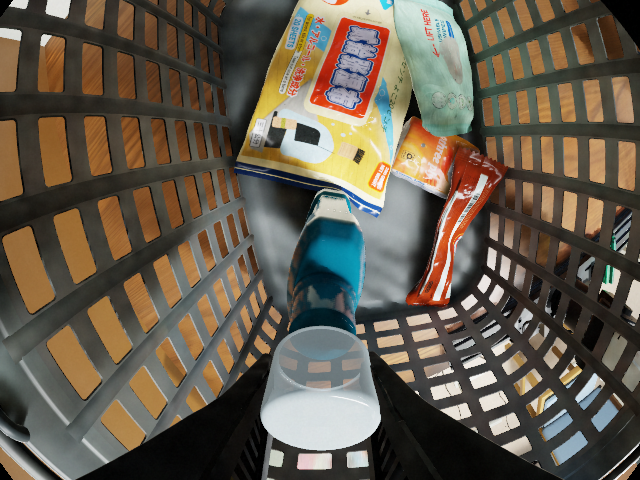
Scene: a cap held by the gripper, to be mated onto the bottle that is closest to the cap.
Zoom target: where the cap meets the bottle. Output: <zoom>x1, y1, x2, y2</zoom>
<zoom>220, 290, 410, 480</zoom>
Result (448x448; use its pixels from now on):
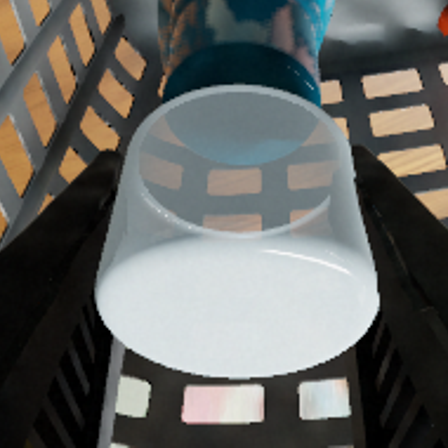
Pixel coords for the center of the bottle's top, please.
(241, 112)
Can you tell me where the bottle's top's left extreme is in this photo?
(161, 108)
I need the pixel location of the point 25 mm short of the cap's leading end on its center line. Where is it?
(236, 310)
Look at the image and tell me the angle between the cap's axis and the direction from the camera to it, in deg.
45°
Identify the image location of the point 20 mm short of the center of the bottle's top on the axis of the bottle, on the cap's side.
(237, 203)
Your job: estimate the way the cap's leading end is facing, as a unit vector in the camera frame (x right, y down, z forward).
[0.02, -0.32, 0.95]
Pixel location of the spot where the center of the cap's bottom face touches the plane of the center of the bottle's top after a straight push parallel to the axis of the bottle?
(241, 119)
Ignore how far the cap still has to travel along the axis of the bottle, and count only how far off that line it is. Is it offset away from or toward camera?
Away
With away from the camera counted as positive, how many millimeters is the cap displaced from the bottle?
1.5 mm
